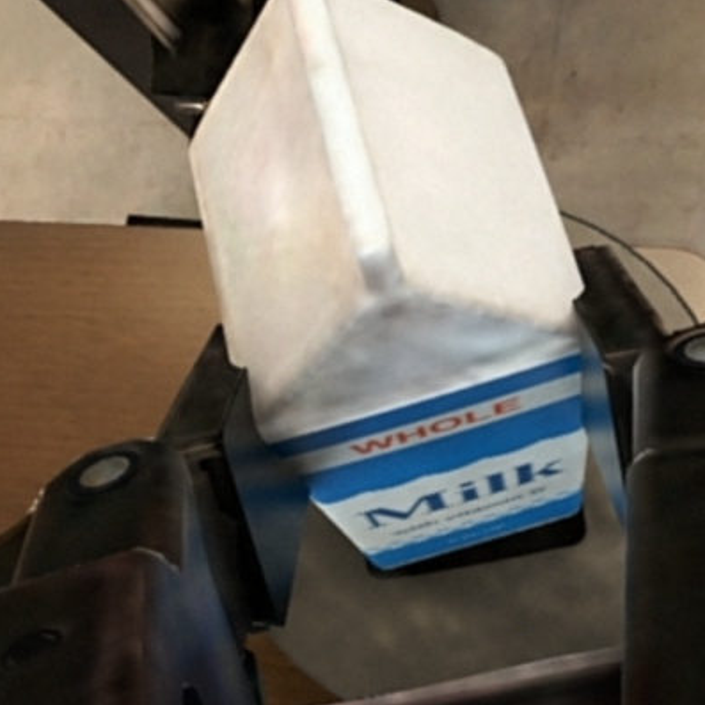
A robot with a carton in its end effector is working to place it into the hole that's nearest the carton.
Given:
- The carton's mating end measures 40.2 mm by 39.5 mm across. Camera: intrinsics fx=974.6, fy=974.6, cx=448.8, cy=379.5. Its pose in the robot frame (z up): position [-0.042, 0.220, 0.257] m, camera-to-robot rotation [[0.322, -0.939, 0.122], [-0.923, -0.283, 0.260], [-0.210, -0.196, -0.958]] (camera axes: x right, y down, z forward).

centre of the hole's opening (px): (458, 450)
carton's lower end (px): (452, 442)
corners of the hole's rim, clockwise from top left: (337, 364), (547, 318), (591, 544), (368, 584)
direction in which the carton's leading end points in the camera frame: [0.11, 0.36, 0.93]
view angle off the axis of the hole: 14°
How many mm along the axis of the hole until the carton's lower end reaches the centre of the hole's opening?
Unclear when looking along the axis: probably 2 to 21 mm. A side view would settle it.
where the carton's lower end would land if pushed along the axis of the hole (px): (459, 447)
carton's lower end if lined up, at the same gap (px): (451, 445)
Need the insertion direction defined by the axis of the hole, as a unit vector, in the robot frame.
[0.00, 0.00, -1.00]
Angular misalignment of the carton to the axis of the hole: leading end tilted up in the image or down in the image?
down
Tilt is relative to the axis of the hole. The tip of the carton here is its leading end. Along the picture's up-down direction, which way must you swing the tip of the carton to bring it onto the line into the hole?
Upward
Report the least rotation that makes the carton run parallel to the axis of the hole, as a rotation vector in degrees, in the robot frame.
[-2, -11, 0]
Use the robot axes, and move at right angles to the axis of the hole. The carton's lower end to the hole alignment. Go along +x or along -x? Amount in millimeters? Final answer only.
-x, 0.5 mm
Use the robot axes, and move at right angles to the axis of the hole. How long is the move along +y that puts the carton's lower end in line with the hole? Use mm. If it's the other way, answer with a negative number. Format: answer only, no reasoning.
-0.1
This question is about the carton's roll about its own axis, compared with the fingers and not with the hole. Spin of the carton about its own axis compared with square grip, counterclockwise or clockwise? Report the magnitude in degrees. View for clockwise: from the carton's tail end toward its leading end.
counterclockwise, 5°
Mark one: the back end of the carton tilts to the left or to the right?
right
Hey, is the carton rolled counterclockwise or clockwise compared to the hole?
counterclockwise
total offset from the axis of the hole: 0.5 mm
